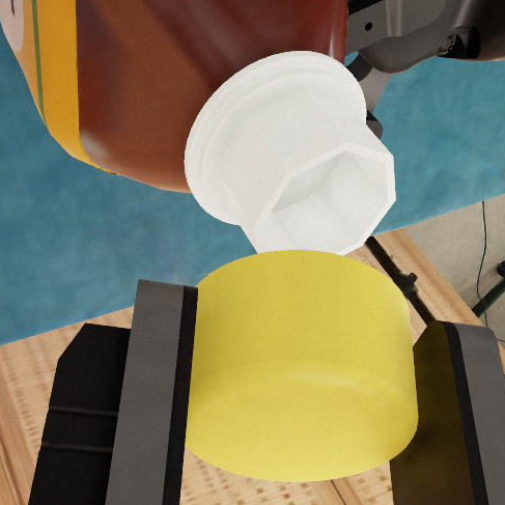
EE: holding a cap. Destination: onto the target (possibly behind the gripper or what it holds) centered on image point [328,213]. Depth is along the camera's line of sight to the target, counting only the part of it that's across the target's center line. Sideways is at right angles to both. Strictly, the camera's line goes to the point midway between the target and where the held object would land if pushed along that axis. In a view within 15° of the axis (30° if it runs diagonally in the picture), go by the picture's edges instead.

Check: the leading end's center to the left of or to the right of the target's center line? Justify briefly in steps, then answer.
Leading end at x=296, y=323, target at x=328, y=213
Gap along the axis ≈ 16.7 mm
Pushed straight on, it lands at x=246, y=243
Its miss has a component of 84.6 px to the left
Scale that way ≈ 6.59 px/mm
Offset = 84.6 / 6.59 = 12.8 mm
Answer: Left
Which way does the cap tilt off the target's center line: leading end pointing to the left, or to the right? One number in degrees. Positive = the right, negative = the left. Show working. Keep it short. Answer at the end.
Leading end at x=296, y=323
10 mm back along its center line: x=296, y=386
If it were straight, that would be at x=331, y=378
The difference has a component of 32.4 px to the left
At about 7.61 px/mm, that's 32.4 / 7.61 = 4.3 mm
Its rear end leans asin(4.3 / 10) = 25° that way, so its leading end points to the right
Answer: 25
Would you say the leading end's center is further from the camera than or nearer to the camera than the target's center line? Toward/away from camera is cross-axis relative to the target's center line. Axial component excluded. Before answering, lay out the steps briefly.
Leading end at x=296, y=323, target at x=328, y=213
Gap along the axis ≈ 16.7 mm
Pushed straight on, it lands at x=246, y=243
Its miss has a component of 22.0 px nearer to the camera
Scale that way ≈ 4.16 px/mm
Offset = 22.0 / 4.16 = 5.3 mm
Answer: Nearer
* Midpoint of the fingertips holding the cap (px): x=303, y=385
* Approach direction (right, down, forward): [-0.46, -0.74, 0.49]
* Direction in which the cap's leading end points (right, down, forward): [-0.01, -0.84, 0.55]
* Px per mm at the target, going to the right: 6.5
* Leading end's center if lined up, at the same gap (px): x=383, y=287
